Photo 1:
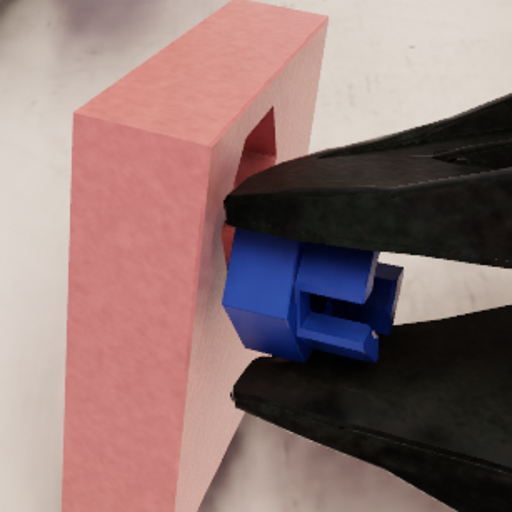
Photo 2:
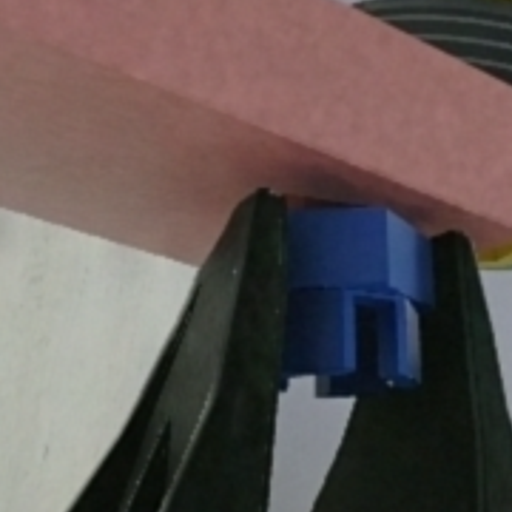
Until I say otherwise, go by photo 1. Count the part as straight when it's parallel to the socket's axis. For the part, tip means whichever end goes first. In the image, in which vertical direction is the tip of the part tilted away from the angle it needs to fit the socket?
Down

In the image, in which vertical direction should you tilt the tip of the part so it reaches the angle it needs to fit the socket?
Up

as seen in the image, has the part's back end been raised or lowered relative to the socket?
it's been raised.

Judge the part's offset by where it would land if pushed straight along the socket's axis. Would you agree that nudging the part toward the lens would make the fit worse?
Yes

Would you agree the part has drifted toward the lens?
Yes

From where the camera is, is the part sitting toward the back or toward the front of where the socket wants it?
front

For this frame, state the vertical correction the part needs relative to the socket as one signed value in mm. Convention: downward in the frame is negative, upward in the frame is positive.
+12 mm

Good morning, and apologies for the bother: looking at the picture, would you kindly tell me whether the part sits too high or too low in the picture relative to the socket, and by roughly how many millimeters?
Too low, by 12 mm

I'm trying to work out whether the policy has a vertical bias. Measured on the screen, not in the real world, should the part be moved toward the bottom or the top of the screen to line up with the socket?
Top

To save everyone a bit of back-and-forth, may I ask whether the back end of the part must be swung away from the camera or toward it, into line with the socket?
Away

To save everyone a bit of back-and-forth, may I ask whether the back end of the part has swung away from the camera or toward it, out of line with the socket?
Toward
